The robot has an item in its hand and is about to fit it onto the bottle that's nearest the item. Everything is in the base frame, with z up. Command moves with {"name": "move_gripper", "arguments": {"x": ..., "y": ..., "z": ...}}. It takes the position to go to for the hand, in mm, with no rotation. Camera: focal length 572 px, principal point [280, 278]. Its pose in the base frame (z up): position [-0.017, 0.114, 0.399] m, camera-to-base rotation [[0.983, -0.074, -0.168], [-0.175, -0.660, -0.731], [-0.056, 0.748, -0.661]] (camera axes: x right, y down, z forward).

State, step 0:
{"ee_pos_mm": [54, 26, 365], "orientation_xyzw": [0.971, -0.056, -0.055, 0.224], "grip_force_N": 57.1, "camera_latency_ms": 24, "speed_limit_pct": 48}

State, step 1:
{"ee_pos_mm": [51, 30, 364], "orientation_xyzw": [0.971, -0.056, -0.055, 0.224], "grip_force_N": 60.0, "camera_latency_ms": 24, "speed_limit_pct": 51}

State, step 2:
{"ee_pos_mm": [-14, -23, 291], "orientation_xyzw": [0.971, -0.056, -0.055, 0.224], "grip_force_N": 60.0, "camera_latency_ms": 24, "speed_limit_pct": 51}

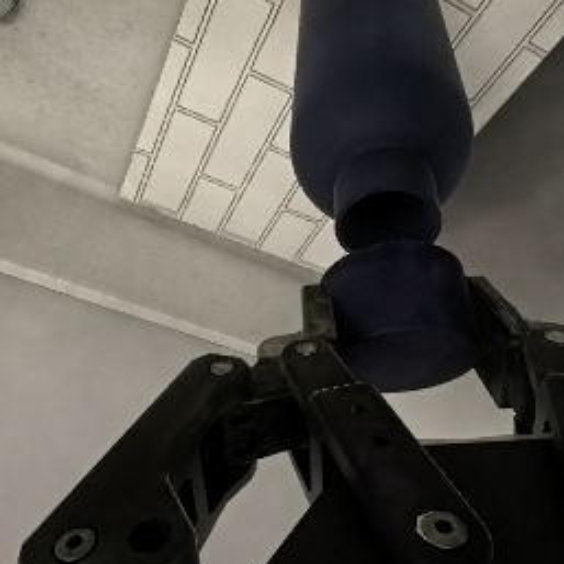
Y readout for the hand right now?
-23
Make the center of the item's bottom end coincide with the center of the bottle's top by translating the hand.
{"name": "move_gripper", "arguments": {"x": -13, "y": -31, "z": 259}}
